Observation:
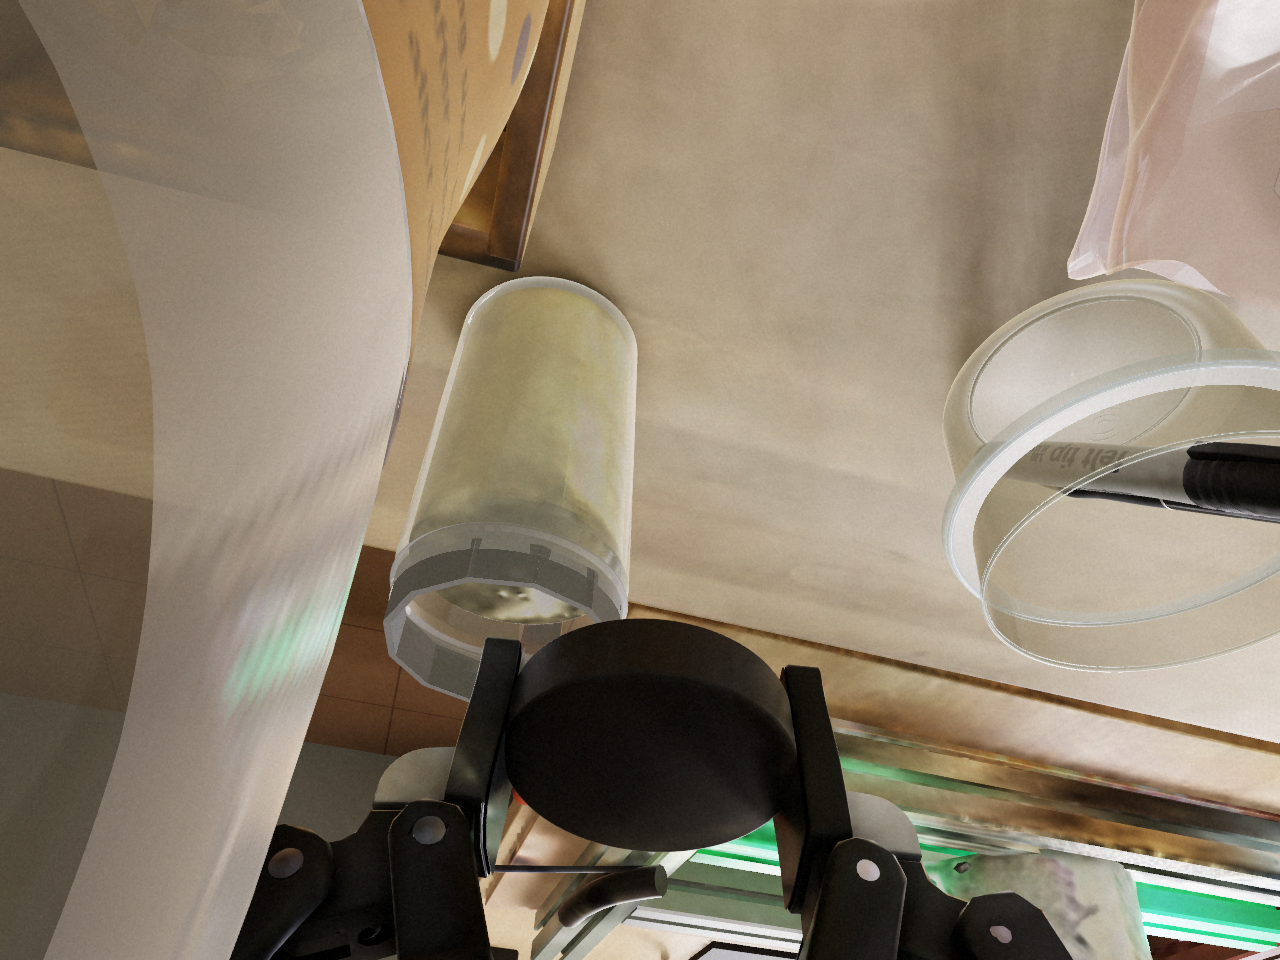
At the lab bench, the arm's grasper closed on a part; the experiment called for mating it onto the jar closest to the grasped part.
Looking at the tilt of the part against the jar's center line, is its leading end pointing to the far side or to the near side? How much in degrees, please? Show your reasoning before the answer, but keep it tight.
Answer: Leading end at (650, 714)
10 mm back along its center line: (649, 758)
If it were straight, that would be at (649, 764)
The difference has a component of 4.8 px to the near side
At about 2.61 px/mm, that's 4.8 / 2.61 = 1.8 mm
Its tail end leans asin(1.8 / 10) = 10° that way, so its leading end points to the far side
Answer: 10° to the far side
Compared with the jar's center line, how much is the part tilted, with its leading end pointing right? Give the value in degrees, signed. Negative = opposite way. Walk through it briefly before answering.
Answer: Leading end at (650, 714)
10 mm back along its center line: (649, 758)
If it were straight, that would be at (649, 764)
The difference has a component of 1.3 px left
At about 5.56 px/mm, that's 1.3 / 5.56 = 0.2 mm
Its tail end leans asin(0.2 / 10) = 1° that way, so its leading end points right
Answer: 1
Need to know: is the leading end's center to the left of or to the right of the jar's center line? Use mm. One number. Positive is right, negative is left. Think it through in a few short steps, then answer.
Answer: Leading end at (650, 714), jar at (501, 650)
Gap along the axis ≈ 11.1 mm
Pushed straight on, it lands at (652, 663)
Its miss has a component of 152.0 px right
Scale that way ≈ 5.09 px/mm
Offset = 152.0 / 5.09 = 29.9 mm
Answer: 29.9
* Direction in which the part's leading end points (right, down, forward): [0.04, -0.57, 0.82]
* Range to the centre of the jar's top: 16.9 cm
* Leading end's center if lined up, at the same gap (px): (491, 700)
